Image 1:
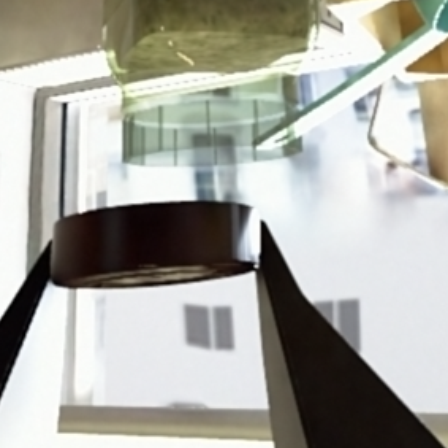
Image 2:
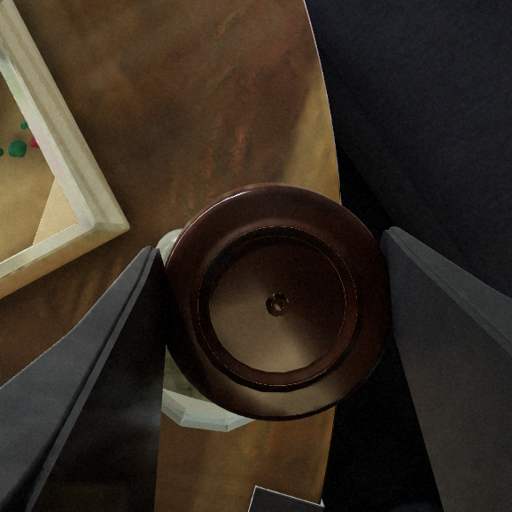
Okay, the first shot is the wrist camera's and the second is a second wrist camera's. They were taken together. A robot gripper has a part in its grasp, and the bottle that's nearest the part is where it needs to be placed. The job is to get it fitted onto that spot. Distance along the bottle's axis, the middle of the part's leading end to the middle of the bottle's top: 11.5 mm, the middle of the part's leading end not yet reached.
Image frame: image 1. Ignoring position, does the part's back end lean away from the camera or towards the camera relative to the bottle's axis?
towards
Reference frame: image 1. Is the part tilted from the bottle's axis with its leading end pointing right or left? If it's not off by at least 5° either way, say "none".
none
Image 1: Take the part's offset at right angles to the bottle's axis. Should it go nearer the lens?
Yes
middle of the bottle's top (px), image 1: (212,157)
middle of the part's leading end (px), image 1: (157,219)
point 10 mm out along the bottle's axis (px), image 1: (214,206)
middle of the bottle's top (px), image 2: (216,340)
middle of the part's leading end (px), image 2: (273,291)
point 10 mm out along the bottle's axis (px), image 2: (215,348)
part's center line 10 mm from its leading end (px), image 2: (276,302)
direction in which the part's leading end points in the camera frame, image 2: [-0.05, -0.02, 1.00]
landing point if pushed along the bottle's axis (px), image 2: (269,287)
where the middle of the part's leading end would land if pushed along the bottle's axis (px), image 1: (157,165)
